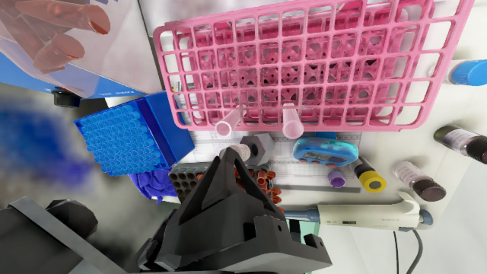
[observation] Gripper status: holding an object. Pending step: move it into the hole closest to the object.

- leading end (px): (243, 152)
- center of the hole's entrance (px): (250, 150)
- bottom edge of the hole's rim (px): (251, 159)
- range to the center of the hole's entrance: 21.0 cm
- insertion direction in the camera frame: [0.52, -0.01, 0.86]
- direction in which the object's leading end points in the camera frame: [0.45, 0.00, 0.89]
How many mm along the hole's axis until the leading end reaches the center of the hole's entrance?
Hard to tell from this far: roughly 0 to 21 mm. A closer look would settle it.
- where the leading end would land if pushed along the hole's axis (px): (247, 151)
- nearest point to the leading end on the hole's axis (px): (245, 151)
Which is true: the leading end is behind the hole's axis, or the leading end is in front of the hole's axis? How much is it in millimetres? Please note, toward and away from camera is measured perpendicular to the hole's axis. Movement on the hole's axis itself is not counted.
behind, 3.8 mm
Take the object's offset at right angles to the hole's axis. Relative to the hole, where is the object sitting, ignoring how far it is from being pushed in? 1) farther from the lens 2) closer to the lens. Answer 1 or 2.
1
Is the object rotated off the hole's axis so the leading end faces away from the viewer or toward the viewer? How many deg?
Unclear from this view: probably between 6° toward and 23° away. A closer look or another angle would help.
